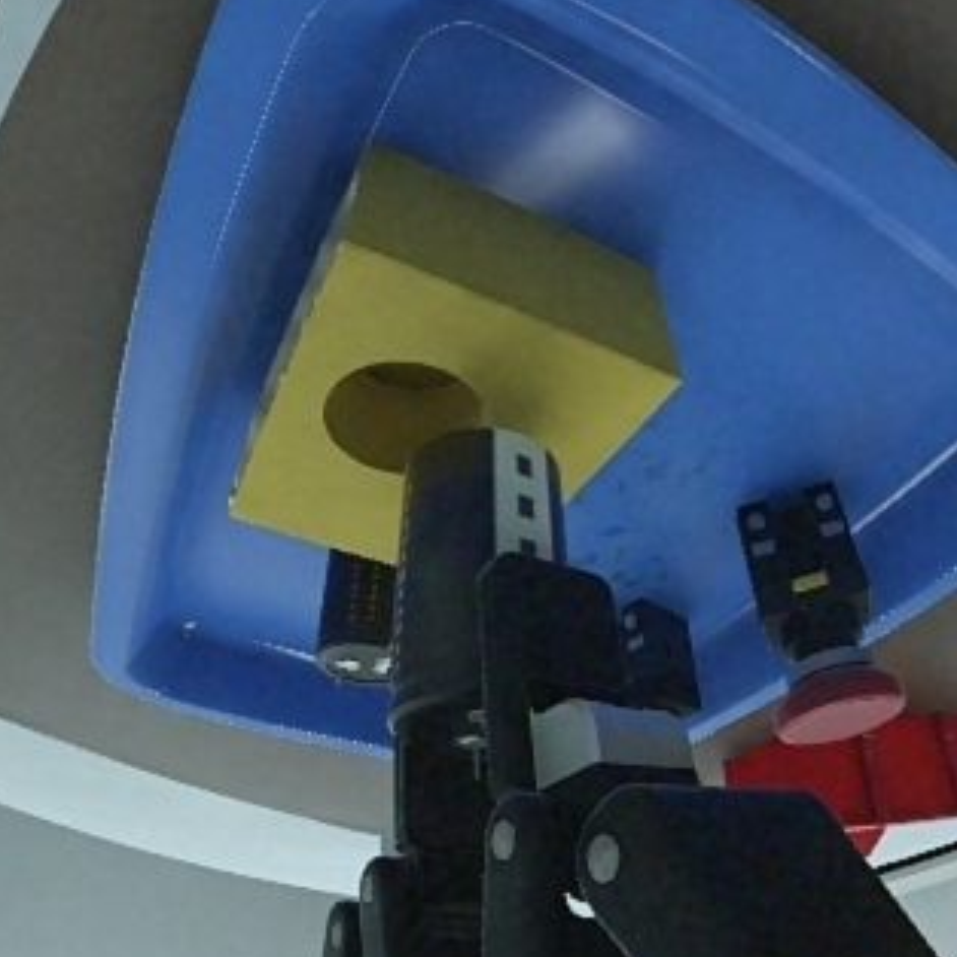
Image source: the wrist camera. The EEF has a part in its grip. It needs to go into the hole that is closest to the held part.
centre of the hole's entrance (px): (405, 422)
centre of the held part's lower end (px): (482, 476)
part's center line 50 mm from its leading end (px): (483, 720)
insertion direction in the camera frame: [-0.03, -0.73, 0.69]

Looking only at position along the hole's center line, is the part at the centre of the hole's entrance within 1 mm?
no
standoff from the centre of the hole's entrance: 12 mm
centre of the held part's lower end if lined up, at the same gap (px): (400, 469)
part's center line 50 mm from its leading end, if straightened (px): (481, 721)
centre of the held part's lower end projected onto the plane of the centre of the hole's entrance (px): (483, 430)

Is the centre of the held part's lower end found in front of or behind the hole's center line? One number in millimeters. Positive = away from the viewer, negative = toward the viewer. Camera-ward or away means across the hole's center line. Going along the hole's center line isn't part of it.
1

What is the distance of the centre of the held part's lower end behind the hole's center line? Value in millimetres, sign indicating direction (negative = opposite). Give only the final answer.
1

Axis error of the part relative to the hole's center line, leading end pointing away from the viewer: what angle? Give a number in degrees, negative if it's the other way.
0

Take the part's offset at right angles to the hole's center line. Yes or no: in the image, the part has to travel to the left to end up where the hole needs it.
Yes

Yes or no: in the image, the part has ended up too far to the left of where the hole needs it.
No

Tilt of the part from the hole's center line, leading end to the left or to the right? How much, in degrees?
0°
